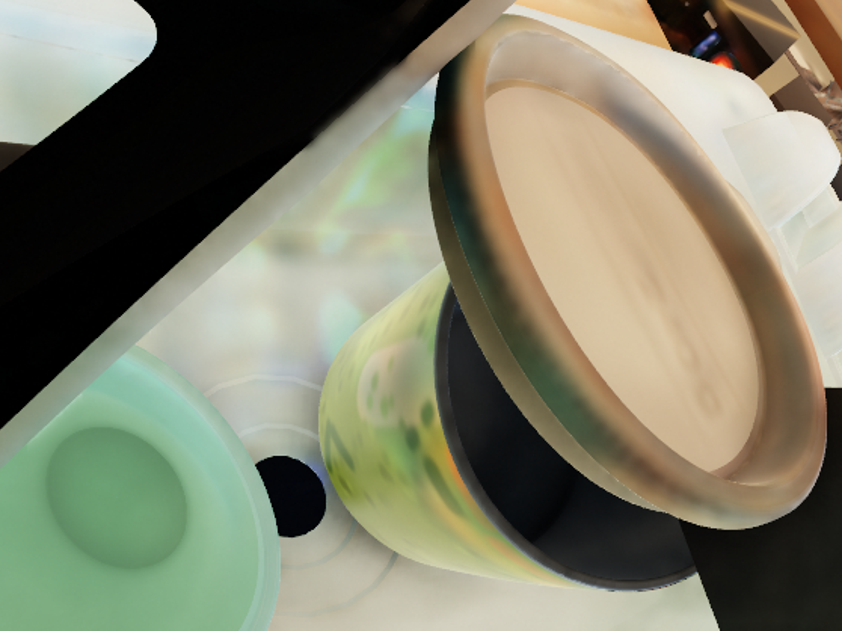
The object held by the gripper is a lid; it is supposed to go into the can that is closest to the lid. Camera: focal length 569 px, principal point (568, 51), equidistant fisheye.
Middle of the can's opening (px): (638, 379)
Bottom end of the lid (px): (628, 268)
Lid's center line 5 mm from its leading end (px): (661, 247)
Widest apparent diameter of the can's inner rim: 390 px
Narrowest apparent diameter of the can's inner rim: 301 px
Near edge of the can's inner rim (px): (467, 460)
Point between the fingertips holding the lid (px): (538, 282)
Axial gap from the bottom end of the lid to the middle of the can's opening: 15.0 mm
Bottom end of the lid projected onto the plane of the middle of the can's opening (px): (555, 308)

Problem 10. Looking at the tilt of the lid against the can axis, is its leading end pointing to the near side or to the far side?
Near side

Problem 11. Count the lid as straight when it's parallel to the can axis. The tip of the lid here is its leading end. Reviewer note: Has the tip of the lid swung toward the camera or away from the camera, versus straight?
The tip has swung 14° toward the camera.

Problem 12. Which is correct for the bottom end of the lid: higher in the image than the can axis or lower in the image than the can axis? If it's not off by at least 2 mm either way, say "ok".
Higher

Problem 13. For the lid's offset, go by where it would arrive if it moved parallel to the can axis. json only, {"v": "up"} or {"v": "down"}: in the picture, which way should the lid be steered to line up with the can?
{"v": "down"}

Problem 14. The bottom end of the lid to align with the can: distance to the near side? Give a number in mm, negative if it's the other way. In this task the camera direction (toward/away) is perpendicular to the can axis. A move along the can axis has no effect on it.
-8.7

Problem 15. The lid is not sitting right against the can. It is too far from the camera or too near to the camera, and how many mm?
Too near to the camera, by 8.7 mm.

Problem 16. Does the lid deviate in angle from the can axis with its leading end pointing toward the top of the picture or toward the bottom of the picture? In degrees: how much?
Down, 4°

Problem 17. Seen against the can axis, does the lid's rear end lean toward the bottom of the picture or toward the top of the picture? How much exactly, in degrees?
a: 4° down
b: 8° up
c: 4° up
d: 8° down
c
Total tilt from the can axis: 15°
